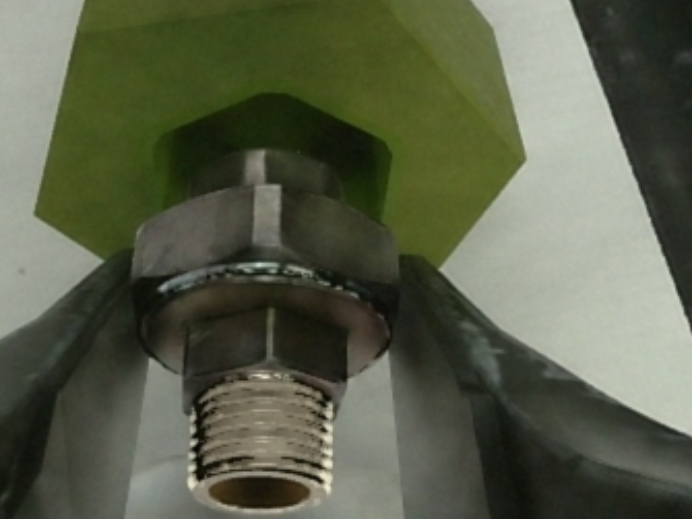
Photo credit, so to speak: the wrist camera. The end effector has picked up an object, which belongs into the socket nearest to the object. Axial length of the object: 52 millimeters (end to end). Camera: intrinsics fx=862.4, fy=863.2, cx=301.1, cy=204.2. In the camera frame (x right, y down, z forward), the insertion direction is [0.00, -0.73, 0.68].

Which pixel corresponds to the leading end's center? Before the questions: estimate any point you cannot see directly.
x=269, y=193
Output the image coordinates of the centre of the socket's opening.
x=271, y=190
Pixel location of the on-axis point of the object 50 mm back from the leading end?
x=260, y=482
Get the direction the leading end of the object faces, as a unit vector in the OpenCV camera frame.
[0.00, -0.80, 0.60]
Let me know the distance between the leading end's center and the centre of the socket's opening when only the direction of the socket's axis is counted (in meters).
0.0044 m
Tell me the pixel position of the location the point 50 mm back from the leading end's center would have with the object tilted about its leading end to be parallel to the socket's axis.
x=260, y=467
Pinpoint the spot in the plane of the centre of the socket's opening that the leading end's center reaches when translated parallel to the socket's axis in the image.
x=269, y=174
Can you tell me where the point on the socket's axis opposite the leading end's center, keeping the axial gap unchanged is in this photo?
x=271, y=209
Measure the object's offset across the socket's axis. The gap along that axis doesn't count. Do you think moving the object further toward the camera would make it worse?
Yes
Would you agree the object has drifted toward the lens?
Yes
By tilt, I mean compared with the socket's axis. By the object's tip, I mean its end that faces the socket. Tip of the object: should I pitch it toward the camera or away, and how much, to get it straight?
Away, 6°
